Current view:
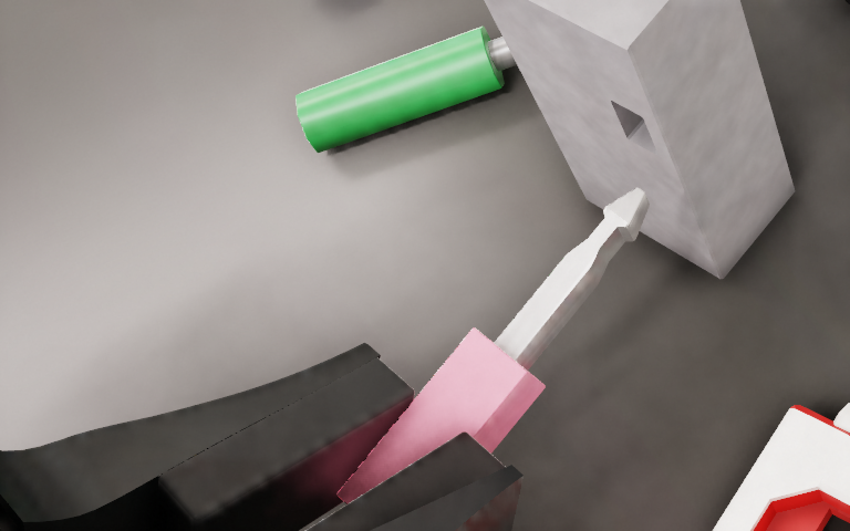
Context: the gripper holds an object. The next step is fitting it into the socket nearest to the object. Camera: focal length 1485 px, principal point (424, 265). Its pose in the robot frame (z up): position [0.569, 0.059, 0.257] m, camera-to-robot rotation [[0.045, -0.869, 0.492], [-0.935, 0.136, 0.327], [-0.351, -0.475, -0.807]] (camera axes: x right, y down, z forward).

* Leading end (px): (644, 194)
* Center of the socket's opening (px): (634, 128)
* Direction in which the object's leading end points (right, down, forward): [0.64, -0.77, 0.01]
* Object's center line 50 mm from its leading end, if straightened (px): (453, 421)
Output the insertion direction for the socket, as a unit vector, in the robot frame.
[0.76, -0.65, 0.00]
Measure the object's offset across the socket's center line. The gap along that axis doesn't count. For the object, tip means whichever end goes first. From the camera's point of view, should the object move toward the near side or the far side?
Toward the far side.
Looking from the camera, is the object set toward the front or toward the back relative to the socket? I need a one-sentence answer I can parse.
It is set toward the front.
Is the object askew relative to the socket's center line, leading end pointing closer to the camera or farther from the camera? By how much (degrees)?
Closer, 9 deg
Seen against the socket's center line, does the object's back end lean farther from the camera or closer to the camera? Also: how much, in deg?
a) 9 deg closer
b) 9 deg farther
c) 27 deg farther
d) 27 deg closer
b
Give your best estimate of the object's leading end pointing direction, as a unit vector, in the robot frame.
[0.70, -0.70, 0.14]
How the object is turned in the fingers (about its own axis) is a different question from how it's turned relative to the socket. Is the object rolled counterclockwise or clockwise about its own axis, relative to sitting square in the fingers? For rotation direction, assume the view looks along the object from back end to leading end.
Clockwise
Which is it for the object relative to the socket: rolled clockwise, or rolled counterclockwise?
Clockwise
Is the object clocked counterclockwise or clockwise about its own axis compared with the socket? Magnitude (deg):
Clockwise, 15 deg
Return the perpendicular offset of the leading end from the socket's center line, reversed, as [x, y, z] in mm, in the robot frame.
[6.2, 7.2, 0.8]
